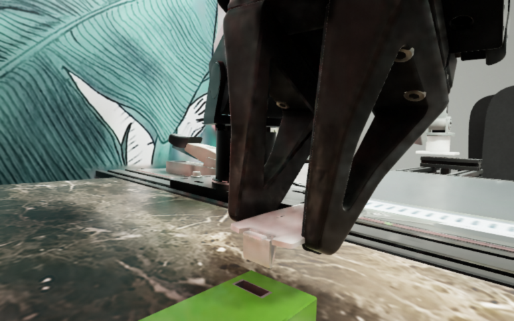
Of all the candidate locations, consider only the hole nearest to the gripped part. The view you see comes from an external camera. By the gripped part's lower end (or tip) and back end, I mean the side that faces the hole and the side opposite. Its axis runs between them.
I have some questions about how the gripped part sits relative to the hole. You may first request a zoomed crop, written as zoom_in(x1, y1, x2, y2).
zoom_in(180, 171, 330, 321)
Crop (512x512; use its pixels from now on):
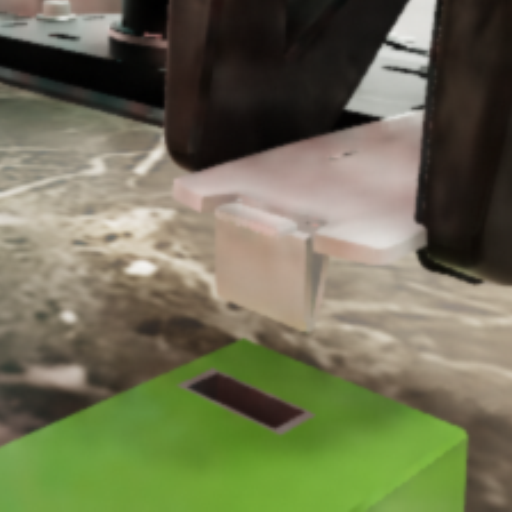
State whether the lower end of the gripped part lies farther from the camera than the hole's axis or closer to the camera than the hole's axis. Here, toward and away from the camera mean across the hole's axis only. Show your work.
Lower end at (265, 313), hole at (244, 399)
Gap along the axis ≈ 11.0 mm
Pushed straight in, it lands at (260, 431)
Its miss has a component of 31.5 px closer to the camera
Scale that way ≈ 5.34 px/mm
Offset = 31.5 / 5.34 = 5.9 mm
Answer: closer
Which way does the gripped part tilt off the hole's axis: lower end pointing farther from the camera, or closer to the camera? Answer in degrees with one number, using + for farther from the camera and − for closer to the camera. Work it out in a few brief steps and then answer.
If it were straight, the gripped part would be seen about 68° from end-on
It's seen about 66° from end-on
Its back end leans 68 - 66 = 2° closer to the camera, so its lower end points farther from the camera
Answer: 2
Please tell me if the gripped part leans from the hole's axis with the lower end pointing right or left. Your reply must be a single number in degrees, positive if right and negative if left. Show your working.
Lower end at (265, 313)
10 mm back along its center line: (270, 205)
If it were straight, that would be at (269, 204)
The difference has a component of 1.2 px right
At about 11.19 px/mm, that's 1.2 / 11.19 = 0.1 mm
Its back end leans asin(0.1 / 10) = 1° that way, so its lower end points left
Answer: -1
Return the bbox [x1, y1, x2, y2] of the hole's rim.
[186, 372, 305, 429]
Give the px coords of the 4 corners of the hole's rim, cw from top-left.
(186, 387), (217, 372), (305, 412), (275, 429)
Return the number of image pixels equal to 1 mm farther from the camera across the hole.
5.0
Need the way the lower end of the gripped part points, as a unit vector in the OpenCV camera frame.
[-0.05, 0.99, 0.09]
